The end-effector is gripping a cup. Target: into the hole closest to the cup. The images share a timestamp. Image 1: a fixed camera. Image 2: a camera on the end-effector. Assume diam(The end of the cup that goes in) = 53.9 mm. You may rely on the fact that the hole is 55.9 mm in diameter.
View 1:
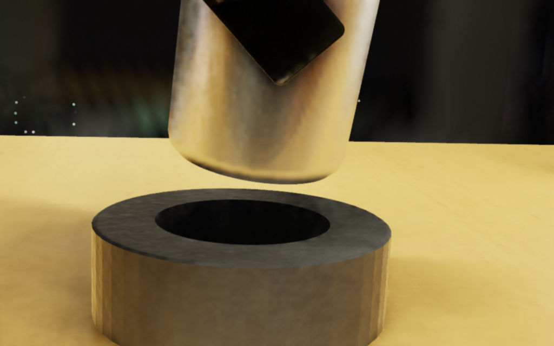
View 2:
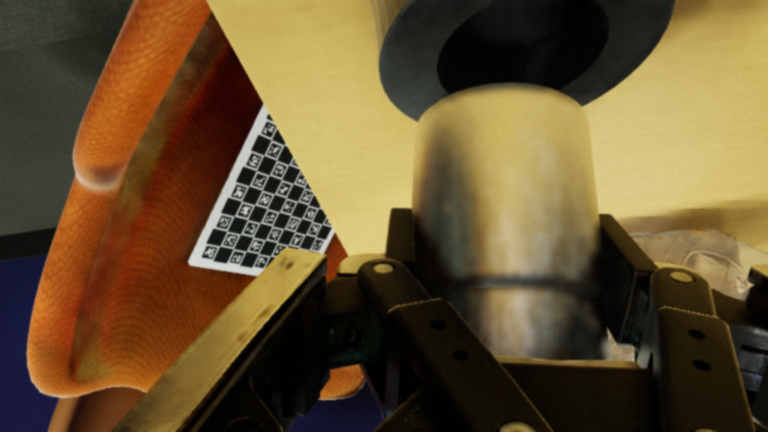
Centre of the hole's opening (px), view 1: [243, 219]
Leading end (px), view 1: [254, 157]
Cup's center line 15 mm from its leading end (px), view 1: [262, 109]
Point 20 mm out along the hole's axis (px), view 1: [245, 158]
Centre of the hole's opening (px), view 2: [520, 56]
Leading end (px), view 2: [498, 120]
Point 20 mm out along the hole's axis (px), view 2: [534, 106]
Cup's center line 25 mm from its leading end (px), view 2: [501, 194]
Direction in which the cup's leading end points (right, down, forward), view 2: [0.03, -0.95, 0.30]
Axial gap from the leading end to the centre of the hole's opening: 22.4 mm
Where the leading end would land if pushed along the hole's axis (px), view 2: [485, 64]
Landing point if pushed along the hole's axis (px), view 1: [251, 229]
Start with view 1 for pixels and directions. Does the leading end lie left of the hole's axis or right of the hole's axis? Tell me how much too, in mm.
2.8 mm right
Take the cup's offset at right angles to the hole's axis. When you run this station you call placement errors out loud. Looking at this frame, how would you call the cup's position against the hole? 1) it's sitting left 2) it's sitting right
2
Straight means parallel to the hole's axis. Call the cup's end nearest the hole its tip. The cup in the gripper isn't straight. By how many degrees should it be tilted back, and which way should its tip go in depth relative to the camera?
8°, tip toward the camera
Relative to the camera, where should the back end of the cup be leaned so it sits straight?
Away from the camera
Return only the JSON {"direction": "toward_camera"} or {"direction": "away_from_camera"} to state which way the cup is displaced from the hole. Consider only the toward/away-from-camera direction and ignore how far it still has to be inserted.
{"direction": "toward_camera"}
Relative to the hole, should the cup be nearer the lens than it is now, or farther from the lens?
Farther
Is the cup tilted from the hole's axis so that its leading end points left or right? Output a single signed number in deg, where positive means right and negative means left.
-7
